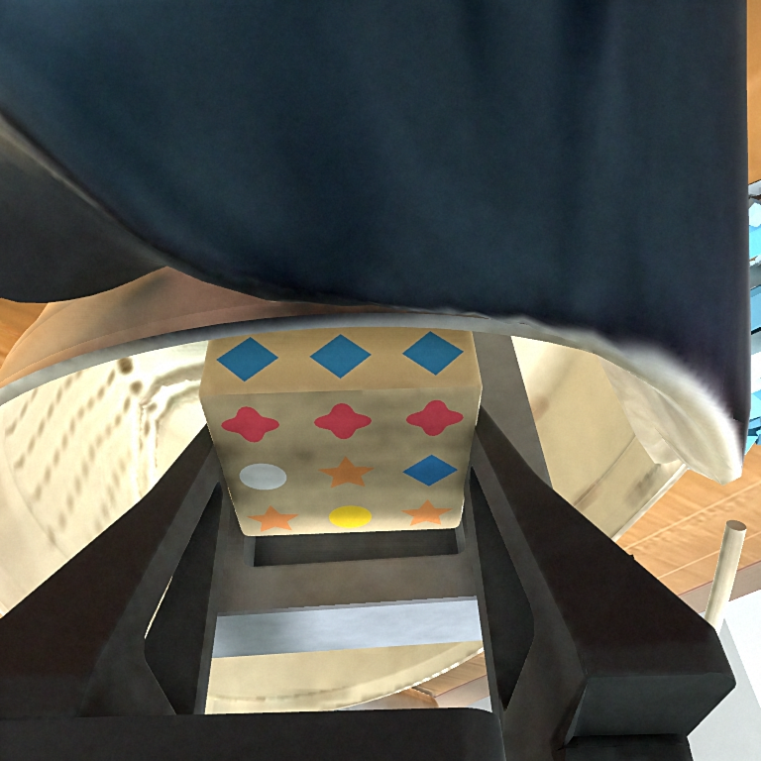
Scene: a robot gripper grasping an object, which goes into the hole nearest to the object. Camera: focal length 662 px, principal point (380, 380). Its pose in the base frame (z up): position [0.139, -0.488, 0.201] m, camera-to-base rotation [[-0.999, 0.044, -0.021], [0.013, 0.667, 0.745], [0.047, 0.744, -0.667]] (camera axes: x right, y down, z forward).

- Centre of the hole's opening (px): (351, 466)
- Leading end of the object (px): (350, 447)
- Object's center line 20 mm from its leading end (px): (347, 401)
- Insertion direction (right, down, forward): [0.01, 0.67, 0.74]
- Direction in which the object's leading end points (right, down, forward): [0.01, 0.67, 0.74]
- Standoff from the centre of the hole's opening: 5.3 mm
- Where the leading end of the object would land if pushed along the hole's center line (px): (351, 457)
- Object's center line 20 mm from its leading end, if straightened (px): (347, 401)
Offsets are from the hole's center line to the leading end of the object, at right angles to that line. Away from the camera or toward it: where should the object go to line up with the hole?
Toward it
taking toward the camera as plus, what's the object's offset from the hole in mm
-3.1 mm
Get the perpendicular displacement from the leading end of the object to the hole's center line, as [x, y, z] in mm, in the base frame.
[0.1, 0.0, 3.1]
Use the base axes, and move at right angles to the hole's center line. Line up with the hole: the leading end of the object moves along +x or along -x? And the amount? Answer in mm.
+x, 0.1 mm
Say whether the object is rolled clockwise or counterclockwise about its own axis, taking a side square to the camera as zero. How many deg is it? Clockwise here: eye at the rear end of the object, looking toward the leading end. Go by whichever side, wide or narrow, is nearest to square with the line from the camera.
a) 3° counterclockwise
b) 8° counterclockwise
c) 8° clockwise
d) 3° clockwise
d
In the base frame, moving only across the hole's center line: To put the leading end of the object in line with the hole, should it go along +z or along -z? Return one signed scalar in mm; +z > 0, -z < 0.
+3.1
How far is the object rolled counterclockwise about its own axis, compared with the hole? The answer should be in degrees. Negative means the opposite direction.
-1
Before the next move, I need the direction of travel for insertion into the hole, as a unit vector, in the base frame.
[0.00, 1.00, 0.00]
